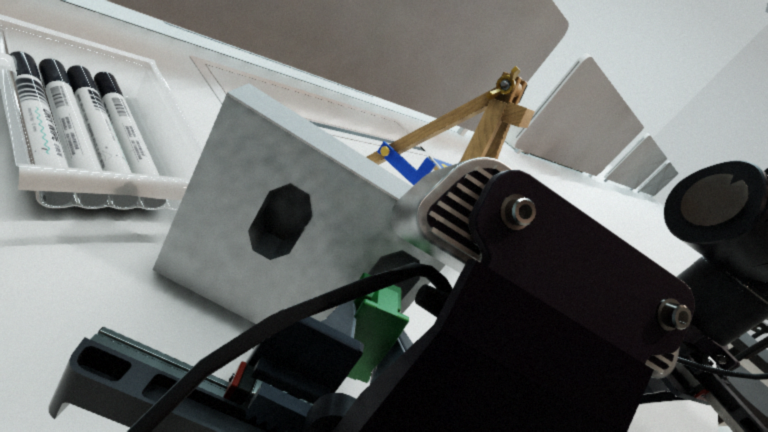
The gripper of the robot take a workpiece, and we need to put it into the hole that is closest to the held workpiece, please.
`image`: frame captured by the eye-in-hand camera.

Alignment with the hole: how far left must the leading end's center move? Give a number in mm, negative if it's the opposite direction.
-7

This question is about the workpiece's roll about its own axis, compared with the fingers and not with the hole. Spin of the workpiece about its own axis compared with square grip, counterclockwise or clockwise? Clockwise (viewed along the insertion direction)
Counterclockwise

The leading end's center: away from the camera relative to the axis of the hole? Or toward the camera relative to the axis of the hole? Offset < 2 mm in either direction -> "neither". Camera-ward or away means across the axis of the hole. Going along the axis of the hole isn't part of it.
Away

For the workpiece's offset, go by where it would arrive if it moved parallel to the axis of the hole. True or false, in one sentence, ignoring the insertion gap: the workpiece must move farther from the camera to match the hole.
False, it must not move farther from the camera.

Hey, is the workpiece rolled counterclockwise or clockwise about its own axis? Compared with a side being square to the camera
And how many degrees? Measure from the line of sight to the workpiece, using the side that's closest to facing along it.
Clockwise, 19 degrees

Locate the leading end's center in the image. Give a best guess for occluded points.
[371, 298]

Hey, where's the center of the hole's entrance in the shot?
[386, 285]

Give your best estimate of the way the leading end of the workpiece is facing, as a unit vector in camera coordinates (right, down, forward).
[0.05, -0.44, 0.89]

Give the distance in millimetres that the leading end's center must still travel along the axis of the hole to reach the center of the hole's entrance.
4 mm

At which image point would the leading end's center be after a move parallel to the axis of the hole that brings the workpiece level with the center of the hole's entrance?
[372, 293]
